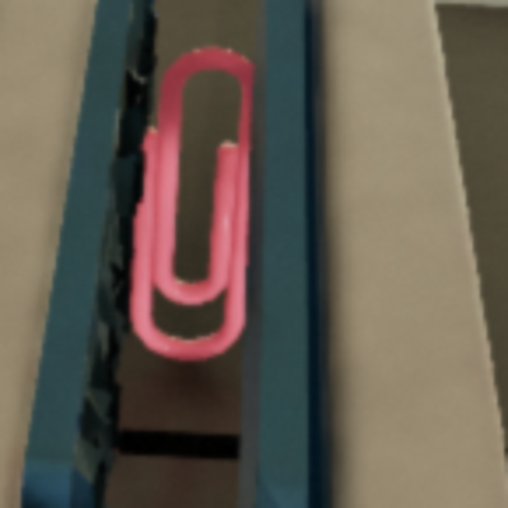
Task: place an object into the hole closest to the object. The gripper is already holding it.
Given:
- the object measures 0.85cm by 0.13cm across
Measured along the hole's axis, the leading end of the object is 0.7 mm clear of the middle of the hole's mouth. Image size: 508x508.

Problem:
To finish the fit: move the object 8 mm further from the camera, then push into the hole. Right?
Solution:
Not yet. That move goes the wrong way. Tilt the object's rear end 4° further from the camera, pivoting on its leading end. Shift the object 8 mm nearer to the camera. Then push it straight in.
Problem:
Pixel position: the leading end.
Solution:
(185, 357)
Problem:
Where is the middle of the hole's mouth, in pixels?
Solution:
(182, 444)
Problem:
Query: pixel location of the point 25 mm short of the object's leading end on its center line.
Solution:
(201, 100)
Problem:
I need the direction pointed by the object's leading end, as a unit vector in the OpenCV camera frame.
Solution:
[-0.04, 0.84, 0.54]
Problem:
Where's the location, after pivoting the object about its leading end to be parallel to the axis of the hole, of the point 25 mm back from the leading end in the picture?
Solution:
(209, 84)
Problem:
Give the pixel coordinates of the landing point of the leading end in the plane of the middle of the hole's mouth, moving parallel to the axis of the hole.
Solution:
(184, 364)
